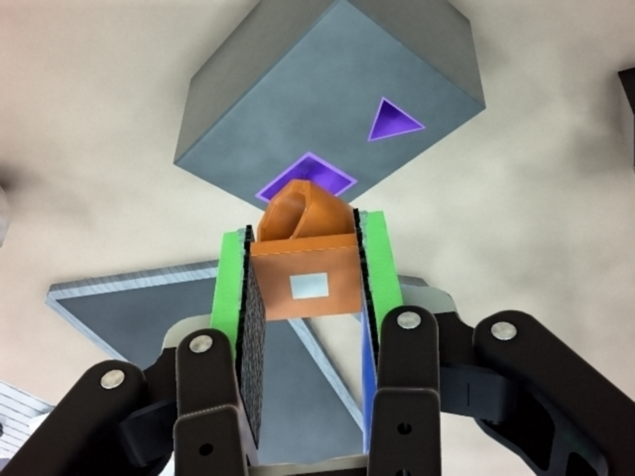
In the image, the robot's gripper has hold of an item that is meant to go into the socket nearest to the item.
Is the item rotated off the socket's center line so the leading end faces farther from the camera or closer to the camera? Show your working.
Leading end at [304, 202]
30 mm back along its center line: [308, 276]
If it were straight, that would be at [300, 285]
The difference has a component of 8.1 px closer to the camera
At about 1.92 px/mm, that's 8.1 / 1.92 = 4.2 mm
Its tail end leans asin(4.2 / 30) = 8° that way, so its leading end points farther from the camera
Answer: farther
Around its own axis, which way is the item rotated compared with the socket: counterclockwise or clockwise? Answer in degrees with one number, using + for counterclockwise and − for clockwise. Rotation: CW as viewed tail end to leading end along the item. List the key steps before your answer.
Across its leading end, its midline runs from [281, 188] to [326, 215]
Matched to the socket, that would run from [281, 189] to [326, 215]
So it's rolled about 1° clockwise
Answer: -1
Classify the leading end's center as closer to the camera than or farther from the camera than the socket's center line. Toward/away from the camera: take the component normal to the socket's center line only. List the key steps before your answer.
Leading end at [304, 202], socket at [305, 188]
Gap along the axis ≈ 12.9 mm
Pushed straight in, it lands at [305, 171]
Its miss has a component of 17.6 px closer to the camera
Scale that way ≈ 2.03 px/mm
Offset = 17.6 / 2.03 = 8.7 mm
Answer: closer
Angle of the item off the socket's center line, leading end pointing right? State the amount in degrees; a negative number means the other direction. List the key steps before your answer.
Leading end at [304, 202]
30 mm back along its center line: [308, 276]
If it were straight, that would be at [300, 285]
The difference has a component of 8.1 px right
At about 3.6 px/mm, that's 8.1 / 3.6 = 2.2 mm
Its tail end leans asin(2.2 / 30) = 4° that way, so its leading end points left
Answer: -4
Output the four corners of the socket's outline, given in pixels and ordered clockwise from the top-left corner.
[259, 195], [308, 155], [352, 182], [302, 217]
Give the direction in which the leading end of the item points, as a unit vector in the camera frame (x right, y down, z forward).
[-0.06, -0.72, 0.69]
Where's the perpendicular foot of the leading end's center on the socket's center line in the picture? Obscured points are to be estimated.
[303, 219]
